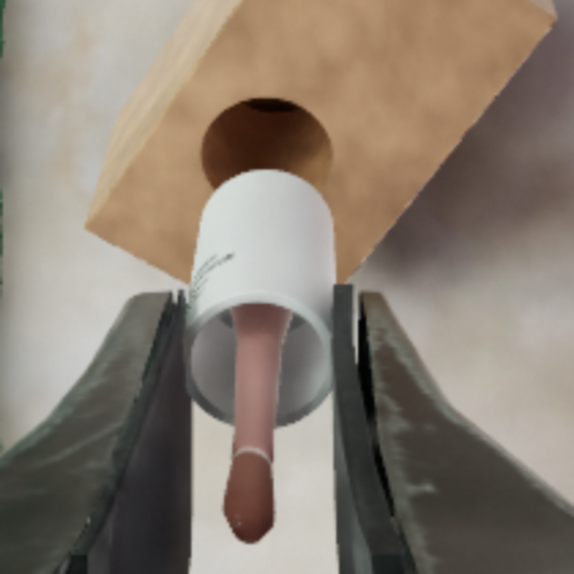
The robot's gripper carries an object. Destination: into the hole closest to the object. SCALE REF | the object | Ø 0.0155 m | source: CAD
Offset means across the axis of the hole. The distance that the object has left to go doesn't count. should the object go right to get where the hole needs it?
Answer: no
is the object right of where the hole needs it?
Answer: yes
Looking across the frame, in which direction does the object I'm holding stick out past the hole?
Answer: To the right.
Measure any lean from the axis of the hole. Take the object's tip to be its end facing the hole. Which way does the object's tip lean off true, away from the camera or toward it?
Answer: Away
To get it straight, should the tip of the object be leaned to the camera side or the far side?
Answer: Lean it 7° to the camera side.
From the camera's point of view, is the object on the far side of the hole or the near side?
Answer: The near side
